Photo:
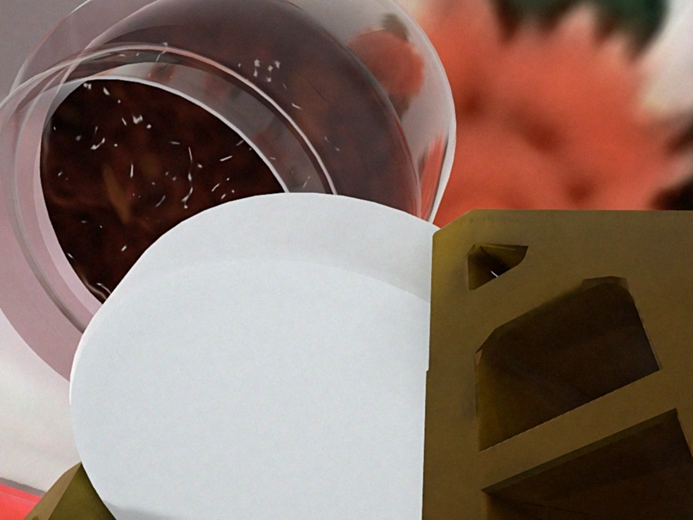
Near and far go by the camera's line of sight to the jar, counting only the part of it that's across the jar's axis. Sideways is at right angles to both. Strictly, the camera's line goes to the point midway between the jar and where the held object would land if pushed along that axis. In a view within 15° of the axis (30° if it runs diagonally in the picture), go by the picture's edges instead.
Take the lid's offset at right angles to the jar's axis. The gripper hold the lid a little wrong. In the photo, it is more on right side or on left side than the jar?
Right side
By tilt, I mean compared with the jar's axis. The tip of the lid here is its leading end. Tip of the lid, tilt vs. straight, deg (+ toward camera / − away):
2°
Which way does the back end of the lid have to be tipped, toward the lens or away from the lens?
Toward the lens
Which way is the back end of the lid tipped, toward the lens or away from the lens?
Away from the lens
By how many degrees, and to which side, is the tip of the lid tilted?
6° to the left
